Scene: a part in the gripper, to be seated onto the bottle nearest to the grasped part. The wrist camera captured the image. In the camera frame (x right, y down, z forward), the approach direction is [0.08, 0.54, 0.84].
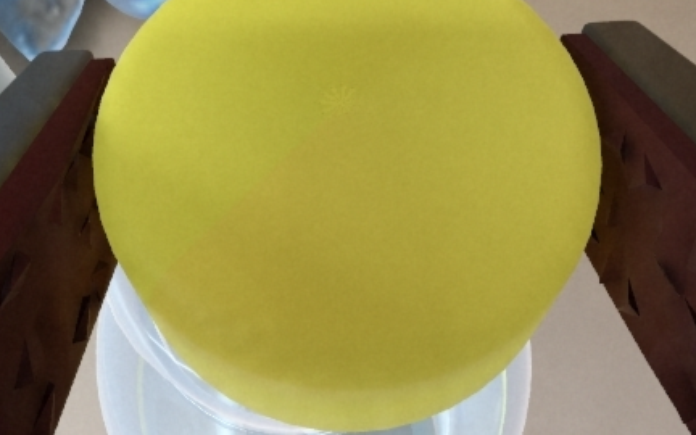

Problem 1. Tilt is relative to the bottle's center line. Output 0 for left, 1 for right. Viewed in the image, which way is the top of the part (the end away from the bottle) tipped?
1
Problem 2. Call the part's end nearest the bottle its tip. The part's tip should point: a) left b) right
b
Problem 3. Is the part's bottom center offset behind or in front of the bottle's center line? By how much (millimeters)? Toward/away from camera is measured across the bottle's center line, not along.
1.2 mm in front
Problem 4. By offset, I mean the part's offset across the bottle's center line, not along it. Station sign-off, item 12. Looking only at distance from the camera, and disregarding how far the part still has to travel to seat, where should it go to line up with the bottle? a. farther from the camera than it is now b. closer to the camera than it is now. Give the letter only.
a
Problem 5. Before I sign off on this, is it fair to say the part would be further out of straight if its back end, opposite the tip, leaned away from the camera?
Yes
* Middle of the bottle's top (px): x=278, y=207
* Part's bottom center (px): x=341, y=198
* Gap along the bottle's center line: 2.8 mm
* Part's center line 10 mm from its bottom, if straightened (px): x=338, y=154
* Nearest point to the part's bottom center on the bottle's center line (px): x=275, y=197
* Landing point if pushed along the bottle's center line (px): x=341, y=209
